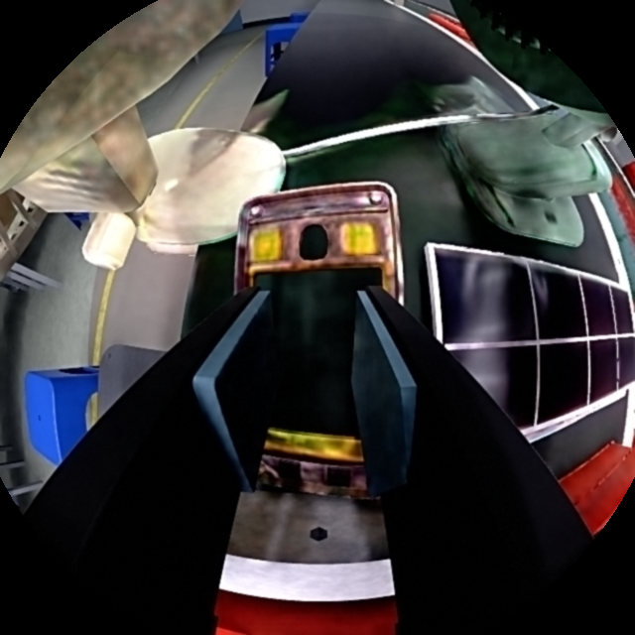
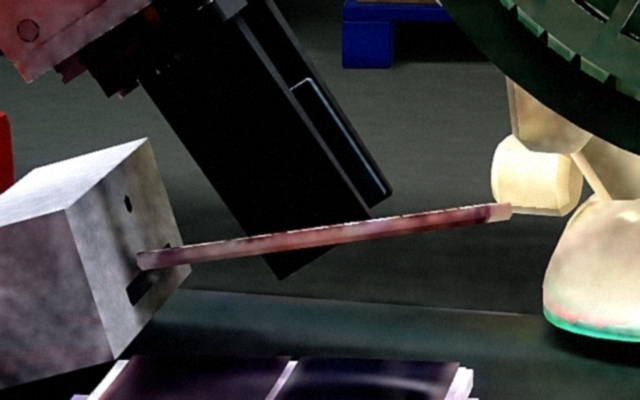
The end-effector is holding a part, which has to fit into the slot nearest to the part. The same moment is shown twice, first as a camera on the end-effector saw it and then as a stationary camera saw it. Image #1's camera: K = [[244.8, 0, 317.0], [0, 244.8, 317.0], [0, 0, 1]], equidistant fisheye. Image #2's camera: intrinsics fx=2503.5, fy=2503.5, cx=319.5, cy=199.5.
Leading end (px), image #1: (313, 489)
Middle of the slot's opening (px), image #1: (319, 488)
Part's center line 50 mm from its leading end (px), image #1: (313, 341)
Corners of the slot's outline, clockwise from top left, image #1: (251, 479), (388, 478), (392, 489), (247, 489)
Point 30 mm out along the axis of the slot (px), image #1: (318, 417)
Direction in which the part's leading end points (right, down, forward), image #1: [0.00, 1.00, -0.01]
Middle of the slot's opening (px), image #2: (151, 273)
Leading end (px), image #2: (157, 259)
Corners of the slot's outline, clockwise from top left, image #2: (169, 241), (175, 260), (132, 308), (125, 288)
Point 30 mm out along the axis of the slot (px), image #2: (253, 246)
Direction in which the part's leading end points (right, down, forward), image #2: [-0.97, 0.14, 0.22]
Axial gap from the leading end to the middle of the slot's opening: 0.26 cm
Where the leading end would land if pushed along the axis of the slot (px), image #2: (149, 261)
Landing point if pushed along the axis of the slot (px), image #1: (313, 494)
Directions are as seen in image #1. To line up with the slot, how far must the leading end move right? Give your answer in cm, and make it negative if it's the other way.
0.19
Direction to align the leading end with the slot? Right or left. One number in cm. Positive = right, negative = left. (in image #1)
0.19
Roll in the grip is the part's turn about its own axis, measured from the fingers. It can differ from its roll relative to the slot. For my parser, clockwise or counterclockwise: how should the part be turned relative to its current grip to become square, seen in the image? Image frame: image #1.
counterclockwise
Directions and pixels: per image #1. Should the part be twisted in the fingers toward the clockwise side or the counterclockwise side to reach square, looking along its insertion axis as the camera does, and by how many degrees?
the counterclockwise side, 13 degrees
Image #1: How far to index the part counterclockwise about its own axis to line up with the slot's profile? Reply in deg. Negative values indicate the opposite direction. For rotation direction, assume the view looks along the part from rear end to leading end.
13
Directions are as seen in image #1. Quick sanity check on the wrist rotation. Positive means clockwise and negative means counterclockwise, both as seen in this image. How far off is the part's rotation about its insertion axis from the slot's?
13°
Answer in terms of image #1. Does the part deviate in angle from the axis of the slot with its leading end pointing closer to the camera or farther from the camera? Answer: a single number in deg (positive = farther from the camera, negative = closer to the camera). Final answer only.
-7
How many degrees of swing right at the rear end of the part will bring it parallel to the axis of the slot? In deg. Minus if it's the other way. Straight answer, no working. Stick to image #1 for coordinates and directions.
-1
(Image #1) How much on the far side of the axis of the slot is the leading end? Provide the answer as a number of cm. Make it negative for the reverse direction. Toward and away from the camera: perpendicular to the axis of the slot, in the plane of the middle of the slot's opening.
-0.30
